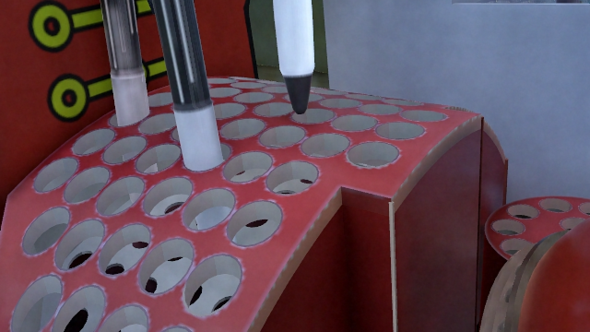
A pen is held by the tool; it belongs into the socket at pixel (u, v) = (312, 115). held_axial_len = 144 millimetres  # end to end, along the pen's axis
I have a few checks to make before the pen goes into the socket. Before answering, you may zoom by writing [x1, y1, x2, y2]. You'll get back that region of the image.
[220, 0, 400, 180]
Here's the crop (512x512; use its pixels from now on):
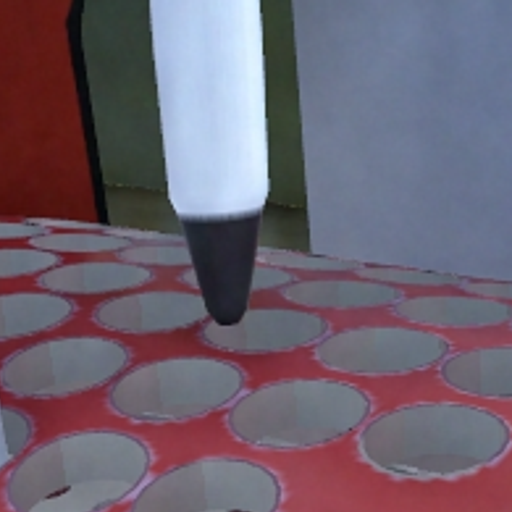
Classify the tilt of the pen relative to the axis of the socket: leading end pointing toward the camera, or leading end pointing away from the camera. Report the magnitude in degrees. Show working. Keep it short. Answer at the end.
Leading end at (228,322)
30 mm back along its center line: (206,25)
If it were straight, that would be at (205,28)
The difference has a component of 5.3 px away from the camera
At about 1.6 px/mm, that's 5.3 / 1.6 = 3.3 mm
Its tail end leans asin(3.3 / 30) = 6° that way, so its leading end points toward the camera
Final answer: Toward, 6 degrees
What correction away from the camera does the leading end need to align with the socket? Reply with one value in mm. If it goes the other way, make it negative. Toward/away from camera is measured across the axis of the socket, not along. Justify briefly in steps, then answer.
Leading end at (228,322), socket at (263,329)
Gap along the axis ≈ 2.9 mm
Pushed straight in, it lands at (230,349)
Its miss has a component of 16.6 px toward the camera
Scale that way ≈ 3.11 px/mm
Offset = 16.6 / 3.11 = 5.3 mm
Final answer: +5.3
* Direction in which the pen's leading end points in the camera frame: [0.08, 0.95, 0.30]
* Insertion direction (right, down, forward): [0.08, 0.91, 0.40]
